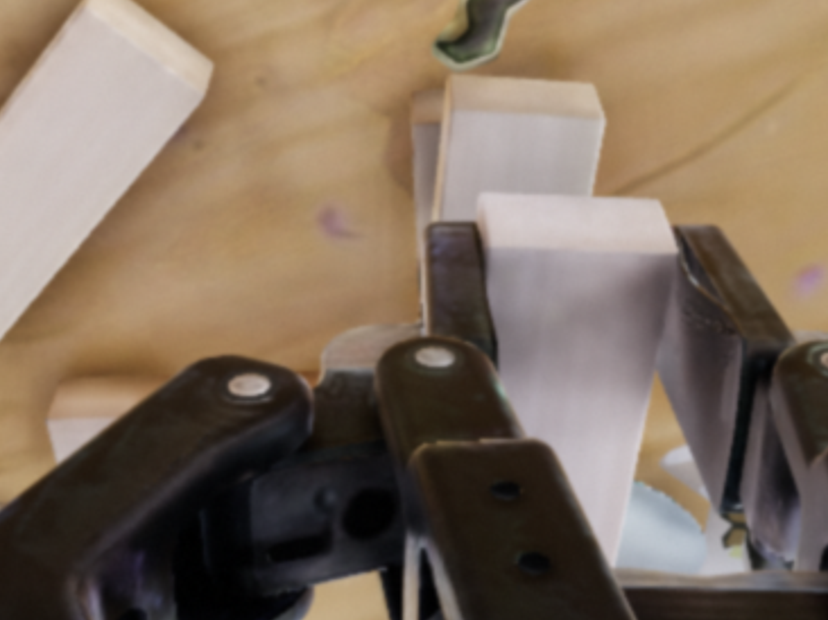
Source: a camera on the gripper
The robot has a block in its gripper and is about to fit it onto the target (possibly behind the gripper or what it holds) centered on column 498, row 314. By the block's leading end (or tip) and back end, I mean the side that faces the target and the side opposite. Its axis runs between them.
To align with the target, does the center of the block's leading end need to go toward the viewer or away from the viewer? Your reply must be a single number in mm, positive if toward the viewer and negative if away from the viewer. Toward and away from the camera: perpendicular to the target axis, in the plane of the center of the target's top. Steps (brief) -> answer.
Leading end at [536, 414], target at [498, 314]
Gap along the axis ≈ 31.2 mm
Pushed straight on, it lands at [519, 300]
Its miss has a component of 10.5 px toward the viewer
Scale that way ≈ 4.81 px/mm
Offset = 10.5 / 4.81 = 2.2 mm
So: -2.2
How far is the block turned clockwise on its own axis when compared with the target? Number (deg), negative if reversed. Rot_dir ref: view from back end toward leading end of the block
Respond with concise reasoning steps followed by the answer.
Across its leading end, its midline runs from [456, 411] to [617, 417]
Matched to the target, that would run from [456, 410] to [617, 418]
So it's rolled about 1° anticlockwise
So: -1
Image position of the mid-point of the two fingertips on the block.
[562, 289]
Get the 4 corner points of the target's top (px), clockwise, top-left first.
[448, 107], [608, 117], [539, 484], [408, 476]
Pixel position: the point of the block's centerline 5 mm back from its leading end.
[540, 435]
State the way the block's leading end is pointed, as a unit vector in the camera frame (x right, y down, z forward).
[0.01, -0.56, 0.83]
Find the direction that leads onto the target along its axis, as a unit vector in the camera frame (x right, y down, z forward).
[0.02, -0.56, 0.83]
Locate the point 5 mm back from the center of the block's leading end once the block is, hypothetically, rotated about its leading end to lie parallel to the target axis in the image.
[540, 435]
